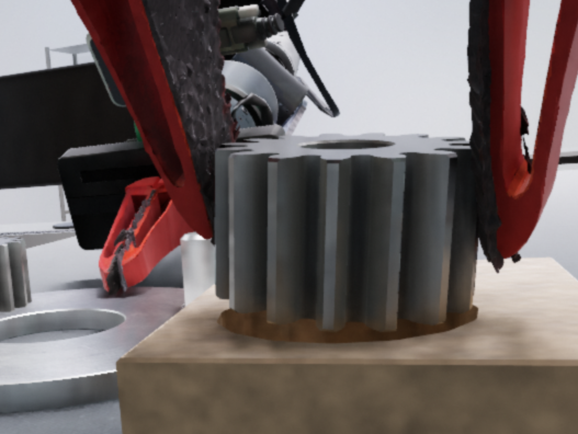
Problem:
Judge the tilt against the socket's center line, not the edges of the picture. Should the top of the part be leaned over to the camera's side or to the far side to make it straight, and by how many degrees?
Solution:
To the far side, 5 degrees.
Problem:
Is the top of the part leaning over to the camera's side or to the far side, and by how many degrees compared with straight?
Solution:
To the camera's side, 5 degrees.
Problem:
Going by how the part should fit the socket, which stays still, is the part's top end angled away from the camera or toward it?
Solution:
The top end is angled 5 degrees toward the camera.
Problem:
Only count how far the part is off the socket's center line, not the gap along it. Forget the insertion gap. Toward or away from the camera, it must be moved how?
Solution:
Away from the camera
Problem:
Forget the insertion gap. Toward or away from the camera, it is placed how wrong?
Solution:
Too much toward the camera
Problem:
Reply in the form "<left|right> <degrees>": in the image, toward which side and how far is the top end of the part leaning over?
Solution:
right 4
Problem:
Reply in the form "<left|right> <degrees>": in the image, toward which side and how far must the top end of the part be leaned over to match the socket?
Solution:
left 4
